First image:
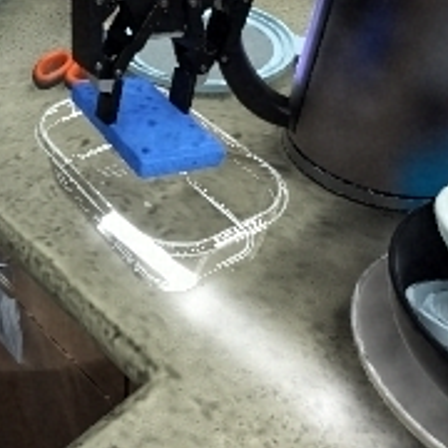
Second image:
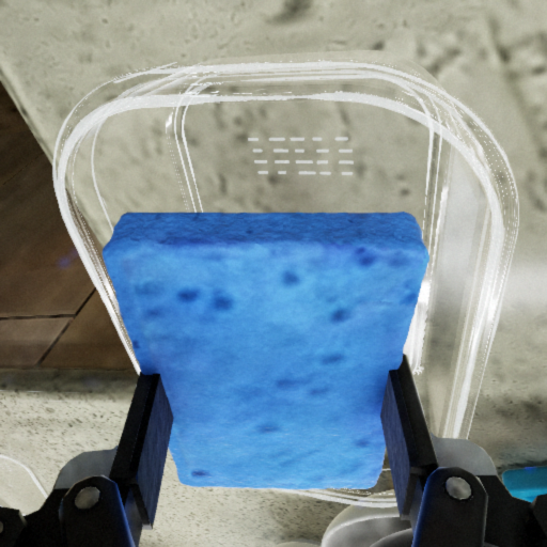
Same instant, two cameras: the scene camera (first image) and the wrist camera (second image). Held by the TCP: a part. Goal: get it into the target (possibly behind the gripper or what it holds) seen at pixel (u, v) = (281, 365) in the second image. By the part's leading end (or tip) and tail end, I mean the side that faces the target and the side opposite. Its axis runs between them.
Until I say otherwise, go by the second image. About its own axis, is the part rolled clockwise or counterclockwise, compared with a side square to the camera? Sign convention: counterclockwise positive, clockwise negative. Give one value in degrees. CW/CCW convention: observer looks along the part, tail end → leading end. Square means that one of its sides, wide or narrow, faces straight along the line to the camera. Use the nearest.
3

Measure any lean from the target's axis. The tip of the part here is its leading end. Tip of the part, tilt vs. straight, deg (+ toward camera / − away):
-2°

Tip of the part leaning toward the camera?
No

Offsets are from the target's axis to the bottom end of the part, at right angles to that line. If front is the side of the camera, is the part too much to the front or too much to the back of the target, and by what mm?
Too much to the front, 14.7 mm.

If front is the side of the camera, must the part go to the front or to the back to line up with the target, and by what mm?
To the back, 14.7 mm.

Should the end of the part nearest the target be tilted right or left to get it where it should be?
right

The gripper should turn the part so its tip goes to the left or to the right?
So the tip goes to the right.

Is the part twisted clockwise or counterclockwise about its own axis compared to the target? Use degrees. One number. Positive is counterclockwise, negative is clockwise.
-5

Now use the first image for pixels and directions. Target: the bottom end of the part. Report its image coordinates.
(140, 129)

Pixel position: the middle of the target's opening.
(149, 150)

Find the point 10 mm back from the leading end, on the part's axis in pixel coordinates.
(143, 119)

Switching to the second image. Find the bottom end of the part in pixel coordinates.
(274, 360)

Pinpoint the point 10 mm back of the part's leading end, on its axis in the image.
(273, 387)

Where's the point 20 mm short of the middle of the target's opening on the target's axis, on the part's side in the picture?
(266, 415)

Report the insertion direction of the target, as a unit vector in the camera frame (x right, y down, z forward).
[0.24, -0.65, 0.72]

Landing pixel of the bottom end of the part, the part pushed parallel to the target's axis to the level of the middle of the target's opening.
(281, 337)

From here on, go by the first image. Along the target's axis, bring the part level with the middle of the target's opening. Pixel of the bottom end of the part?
(140, 139)

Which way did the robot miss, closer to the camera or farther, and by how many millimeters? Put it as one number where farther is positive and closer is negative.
+12.8 mm

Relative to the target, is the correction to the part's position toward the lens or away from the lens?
Toward the lens
